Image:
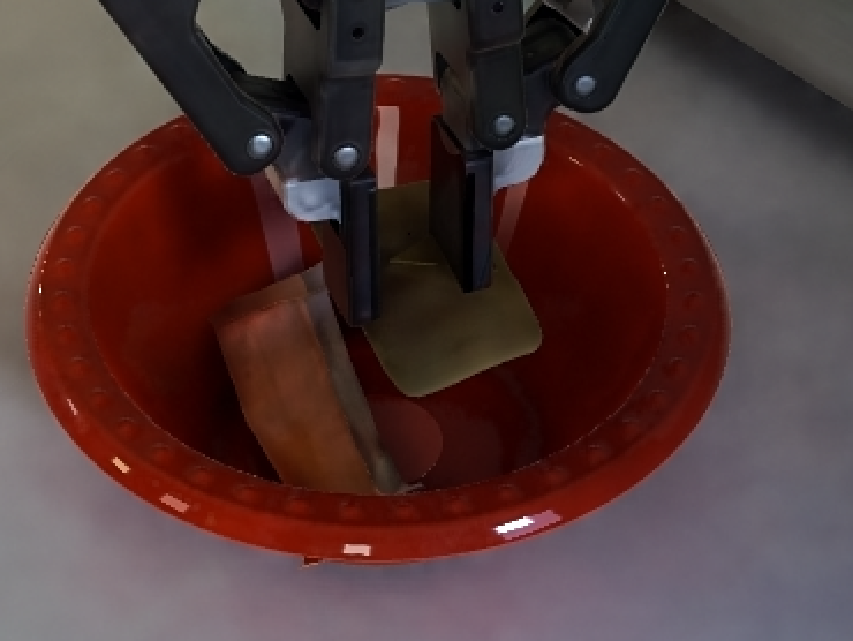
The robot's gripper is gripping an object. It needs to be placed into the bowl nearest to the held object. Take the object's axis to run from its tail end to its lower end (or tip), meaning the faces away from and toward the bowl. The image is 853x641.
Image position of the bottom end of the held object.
(425, 286)

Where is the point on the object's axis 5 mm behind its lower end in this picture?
(425, 268)

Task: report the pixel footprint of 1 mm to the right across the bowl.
4.7

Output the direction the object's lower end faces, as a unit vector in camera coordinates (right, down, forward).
[0.03, 0.78, 0.63]

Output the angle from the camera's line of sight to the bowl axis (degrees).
48.0

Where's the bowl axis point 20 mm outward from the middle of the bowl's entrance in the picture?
(377, 215)

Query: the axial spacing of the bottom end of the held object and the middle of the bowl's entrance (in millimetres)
1

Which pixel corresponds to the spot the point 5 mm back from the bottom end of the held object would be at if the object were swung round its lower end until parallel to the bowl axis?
(426, 268)

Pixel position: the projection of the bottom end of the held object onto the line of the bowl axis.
(377, 283)

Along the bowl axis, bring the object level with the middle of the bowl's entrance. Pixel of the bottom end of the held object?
(425, 290)

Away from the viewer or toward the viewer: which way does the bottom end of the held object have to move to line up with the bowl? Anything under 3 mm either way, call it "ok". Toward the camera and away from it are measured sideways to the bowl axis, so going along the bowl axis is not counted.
ok

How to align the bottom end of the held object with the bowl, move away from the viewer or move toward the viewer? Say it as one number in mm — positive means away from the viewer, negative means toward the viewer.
1
